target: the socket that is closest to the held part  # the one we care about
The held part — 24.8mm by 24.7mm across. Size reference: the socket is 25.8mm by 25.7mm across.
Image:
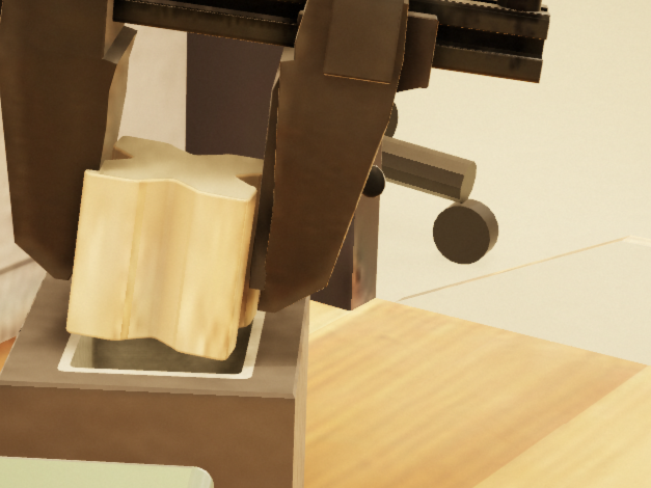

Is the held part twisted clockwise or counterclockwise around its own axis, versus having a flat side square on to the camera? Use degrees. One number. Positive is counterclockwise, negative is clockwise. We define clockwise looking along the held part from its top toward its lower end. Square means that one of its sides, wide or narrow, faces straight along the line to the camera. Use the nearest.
-10.0
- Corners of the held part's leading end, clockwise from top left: (104, 285), (257, 313), (227, 363), (64, 332)
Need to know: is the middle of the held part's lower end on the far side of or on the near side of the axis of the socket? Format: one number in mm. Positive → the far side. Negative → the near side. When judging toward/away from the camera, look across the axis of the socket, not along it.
0
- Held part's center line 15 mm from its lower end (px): (175, 229)
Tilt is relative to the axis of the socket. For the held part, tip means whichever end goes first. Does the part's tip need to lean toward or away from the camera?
It needs to lean away from the camera.
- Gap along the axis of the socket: 3 mm
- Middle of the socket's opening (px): (165, 339)
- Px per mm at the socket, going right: 6.6
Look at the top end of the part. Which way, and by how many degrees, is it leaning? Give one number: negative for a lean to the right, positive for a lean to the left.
-6.4°
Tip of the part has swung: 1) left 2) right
1
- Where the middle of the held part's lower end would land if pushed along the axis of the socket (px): (163, 340)
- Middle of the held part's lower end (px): (163, 323)
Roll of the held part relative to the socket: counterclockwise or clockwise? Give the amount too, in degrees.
Clockwise, 6.5 deg
